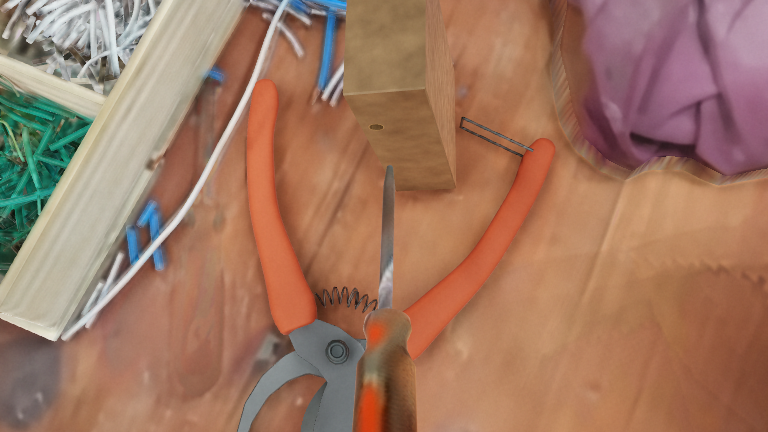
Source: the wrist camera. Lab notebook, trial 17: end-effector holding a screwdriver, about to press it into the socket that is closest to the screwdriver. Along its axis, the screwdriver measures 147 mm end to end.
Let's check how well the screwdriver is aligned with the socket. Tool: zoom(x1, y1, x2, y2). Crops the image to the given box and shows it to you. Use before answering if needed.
zoom(300, 80, 490, 270)
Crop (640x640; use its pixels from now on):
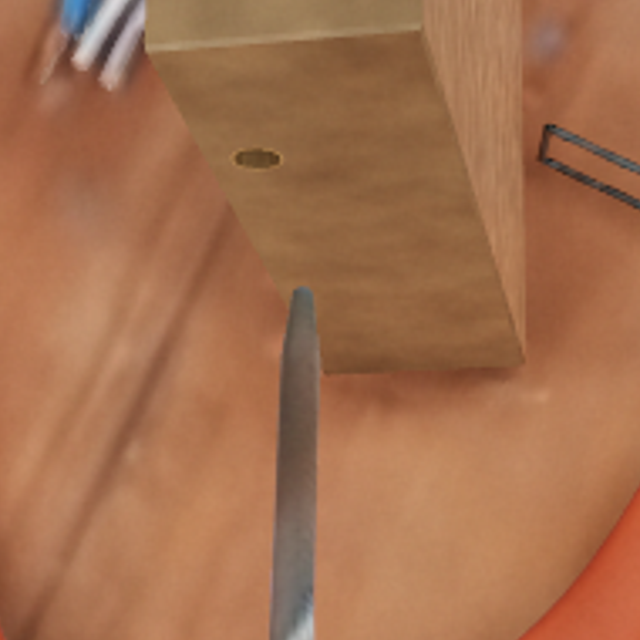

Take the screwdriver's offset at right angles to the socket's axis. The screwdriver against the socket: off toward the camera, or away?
away

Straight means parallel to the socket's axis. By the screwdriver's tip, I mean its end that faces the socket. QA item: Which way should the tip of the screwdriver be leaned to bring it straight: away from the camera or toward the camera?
The tip should be leaned 24° toward the camera.

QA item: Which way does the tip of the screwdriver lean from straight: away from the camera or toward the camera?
The tip leans 24° away from the camera.

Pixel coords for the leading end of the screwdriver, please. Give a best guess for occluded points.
(302, 294)

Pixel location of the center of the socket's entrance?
(257, 159)

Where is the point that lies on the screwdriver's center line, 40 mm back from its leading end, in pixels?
(295, 577)

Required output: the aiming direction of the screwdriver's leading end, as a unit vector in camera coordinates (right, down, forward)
[0.02, -0.75, 0.66]

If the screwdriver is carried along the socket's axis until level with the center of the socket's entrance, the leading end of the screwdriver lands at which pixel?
(304, 171)
